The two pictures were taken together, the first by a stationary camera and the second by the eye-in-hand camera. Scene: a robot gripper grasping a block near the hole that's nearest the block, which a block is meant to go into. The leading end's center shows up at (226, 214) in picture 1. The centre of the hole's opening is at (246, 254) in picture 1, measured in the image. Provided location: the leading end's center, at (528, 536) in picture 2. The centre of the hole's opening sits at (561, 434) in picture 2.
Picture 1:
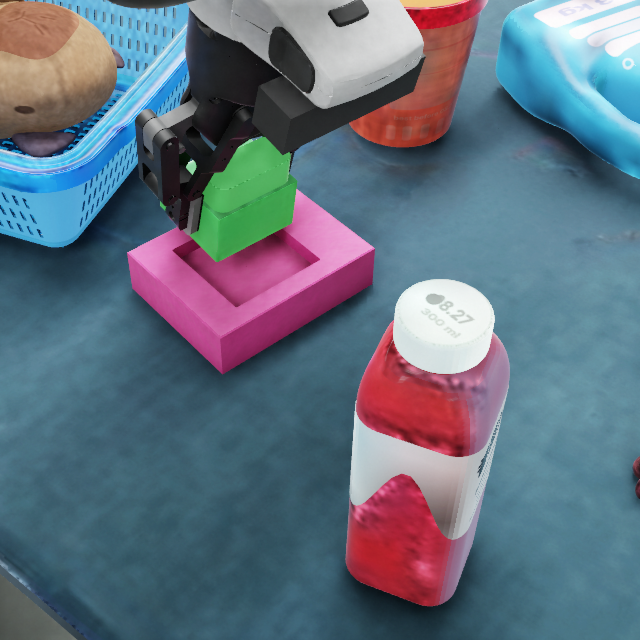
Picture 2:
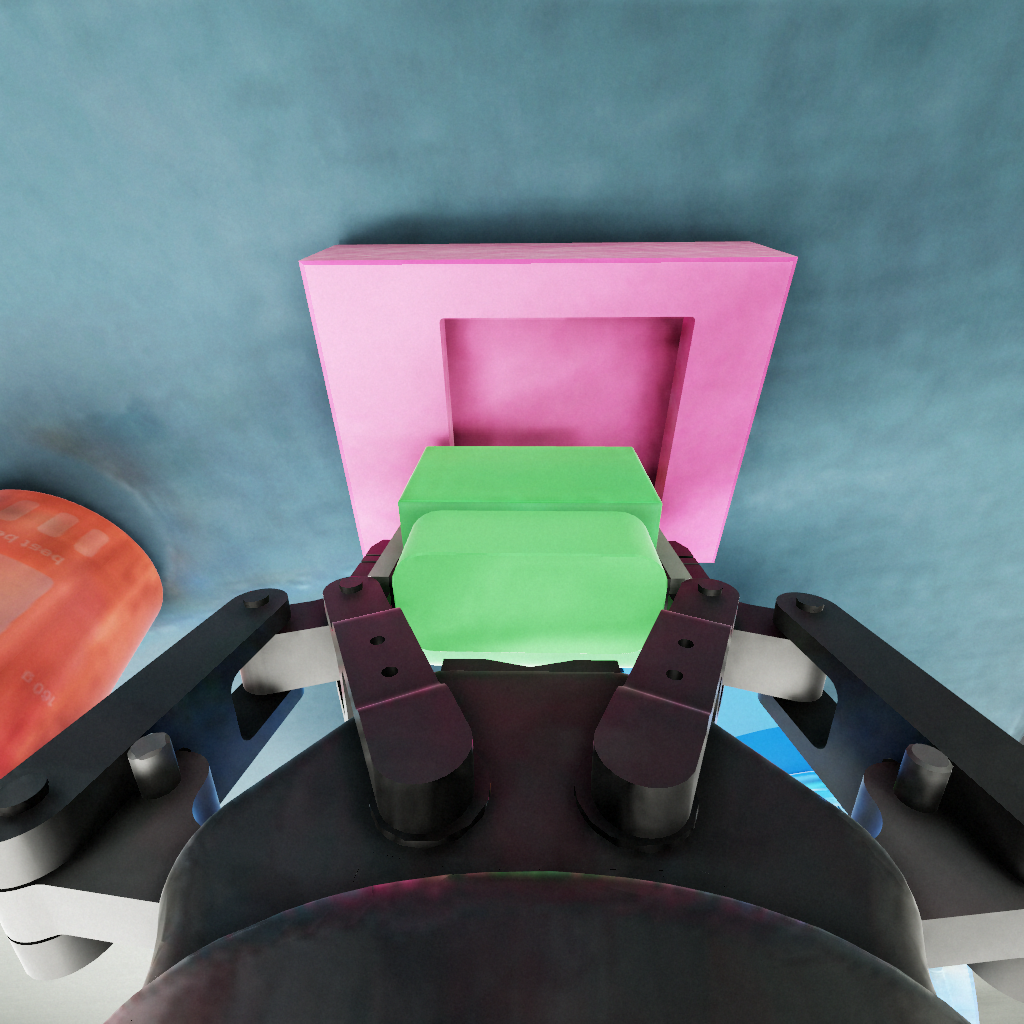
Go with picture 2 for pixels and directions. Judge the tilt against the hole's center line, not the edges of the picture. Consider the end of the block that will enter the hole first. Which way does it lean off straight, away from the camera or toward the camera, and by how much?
Away from the camera, 7°
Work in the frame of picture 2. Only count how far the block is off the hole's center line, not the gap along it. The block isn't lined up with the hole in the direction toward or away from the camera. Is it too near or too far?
Too far
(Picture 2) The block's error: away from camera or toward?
Away from the camera.
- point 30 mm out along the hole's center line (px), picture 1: (244, 218)
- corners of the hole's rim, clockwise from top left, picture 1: (171, 250), (254, 206), (320, 259), (236, 307)
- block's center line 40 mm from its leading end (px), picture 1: (229, 168)
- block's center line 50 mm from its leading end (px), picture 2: (528, 641)
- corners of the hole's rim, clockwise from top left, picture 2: (439, 318), (695, 316), (657, 525), (456, 525)
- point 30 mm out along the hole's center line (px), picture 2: (569, 485)
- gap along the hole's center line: 7.2 mm
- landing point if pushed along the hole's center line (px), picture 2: (527, 523)
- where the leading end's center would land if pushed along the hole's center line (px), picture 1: (226, 222)
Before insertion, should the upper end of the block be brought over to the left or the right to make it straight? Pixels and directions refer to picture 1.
left
